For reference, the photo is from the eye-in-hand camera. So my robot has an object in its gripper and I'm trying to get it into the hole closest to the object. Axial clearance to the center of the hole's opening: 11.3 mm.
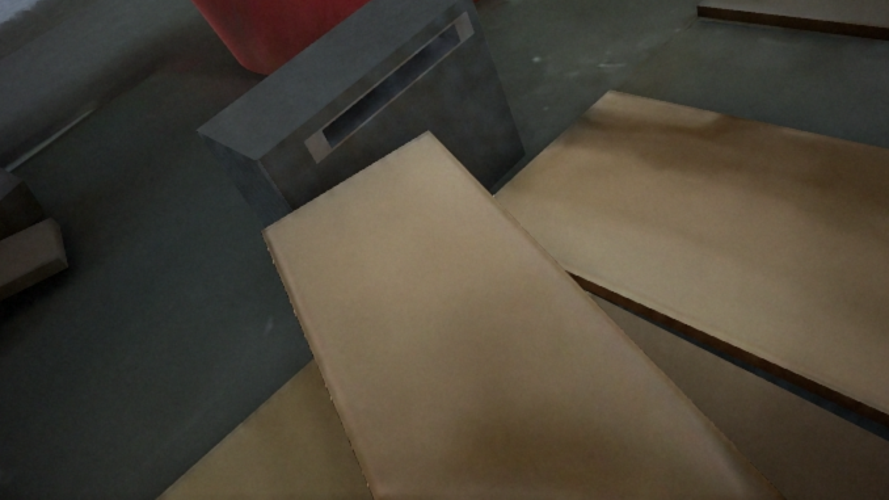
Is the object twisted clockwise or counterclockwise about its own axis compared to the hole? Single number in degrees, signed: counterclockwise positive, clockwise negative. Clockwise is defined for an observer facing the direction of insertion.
1
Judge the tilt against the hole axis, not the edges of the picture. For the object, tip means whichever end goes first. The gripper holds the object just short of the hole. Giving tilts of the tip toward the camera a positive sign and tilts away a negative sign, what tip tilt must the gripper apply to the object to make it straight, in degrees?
+11°
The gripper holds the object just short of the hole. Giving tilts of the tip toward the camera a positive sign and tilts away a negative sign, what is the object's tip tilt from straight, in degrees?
-11°
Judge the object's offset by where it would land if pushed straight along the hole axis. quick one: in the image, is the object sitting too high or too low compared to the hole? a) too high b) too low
b
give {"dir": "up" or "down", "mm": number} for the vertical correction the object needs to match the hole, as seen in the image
{"dir": "up", "mm": 32}
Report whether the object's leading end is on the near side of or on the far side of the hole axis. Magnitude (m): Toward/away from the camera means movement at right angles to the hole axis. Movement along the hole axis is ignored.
0.012 m to the near side
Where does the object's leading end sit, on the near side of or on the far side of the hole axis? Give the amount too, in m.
0.012 m to the near side
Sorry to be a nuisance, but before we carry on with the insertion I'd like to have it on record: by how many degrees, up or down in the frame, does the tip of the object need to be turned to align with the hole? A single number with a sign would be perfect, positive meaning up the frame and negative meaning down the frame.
-15°
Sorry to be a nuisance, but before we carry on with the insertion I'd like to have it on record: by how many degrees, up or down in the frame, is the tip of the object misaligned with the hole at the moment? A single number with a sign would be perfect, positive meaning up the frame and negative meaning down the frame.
+15°
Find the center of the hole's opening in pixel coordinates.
[395, 83]
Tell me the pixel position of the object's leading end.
[349, 185]
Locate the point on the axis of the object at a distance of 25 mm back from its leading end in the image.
[379, 230]
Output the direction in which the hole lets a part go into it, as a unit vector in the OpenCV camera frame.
[-0.67, -0.30, 0.68]
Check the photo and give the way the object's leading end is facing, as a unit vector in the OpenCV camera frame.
[-0.42, -0.50, 0.76]
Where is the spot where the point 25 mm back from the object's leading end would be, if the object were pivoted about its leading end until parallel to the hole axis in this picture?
[404, 211]
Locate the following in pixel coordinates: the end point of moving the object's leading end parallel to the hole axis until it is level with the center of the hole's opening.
[327, 174]
